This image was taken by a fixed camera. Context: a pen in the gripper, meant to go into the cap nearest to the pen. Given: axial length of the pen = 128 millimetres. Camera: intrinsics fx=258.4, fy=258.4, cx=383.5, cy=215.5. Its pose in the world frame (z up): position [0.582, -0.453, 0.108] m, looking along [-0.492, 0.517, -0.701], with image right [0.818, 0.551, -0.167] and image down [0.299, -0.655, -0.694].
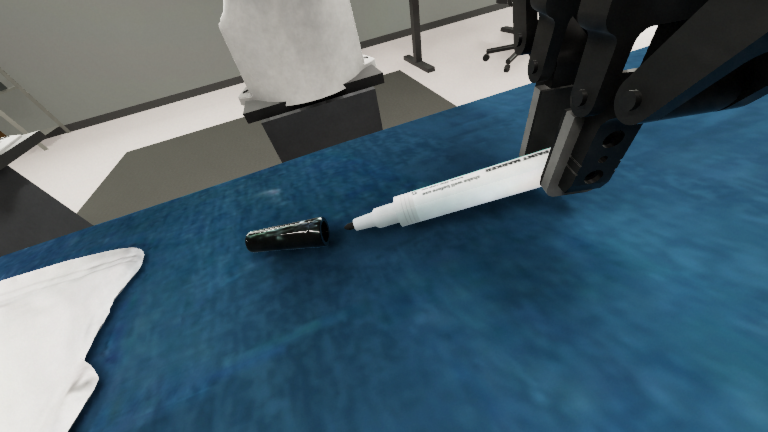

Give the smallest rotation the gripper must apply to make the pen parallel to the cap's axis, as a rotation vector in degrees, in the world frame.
[-7, 9, 0]
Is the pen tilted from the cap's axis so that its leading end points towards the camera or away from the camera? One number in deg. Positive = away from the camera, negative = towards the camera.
8
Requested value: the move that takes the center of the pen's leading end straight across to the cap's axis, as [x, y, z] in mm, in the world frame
[1.4, -2.0, 2.1]
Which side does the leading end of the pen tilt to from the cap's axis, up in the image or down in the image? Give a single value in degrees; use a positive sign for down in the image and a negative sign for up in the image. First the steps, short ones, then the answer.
Leading end at (344, 228)
50 mm back along its center line: (432, 201)
If it were straight, that would be at (434, 214)
The difference has a component of 13.3 px up in the image
At about 1.9 px/mm, that's 13.3 / 1.9 = 7.0 mm
Its back end leans asin(7.0 / 50) = 8° that way, so its leading end points down in the image
Answer: 8
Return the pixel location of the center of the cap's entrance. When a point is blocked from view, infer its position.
(325, 231)
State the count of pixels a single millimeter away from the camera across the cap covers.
0.6
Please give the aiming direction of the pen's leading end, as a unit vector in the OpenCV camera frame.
[-0.93, 0.28, 0.22]
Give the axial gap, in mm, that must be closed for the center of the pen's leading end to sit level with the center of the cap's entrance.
10.3 mm
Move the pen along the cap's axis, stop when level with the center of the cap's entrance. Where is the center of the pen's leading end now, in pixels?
(326, 230)
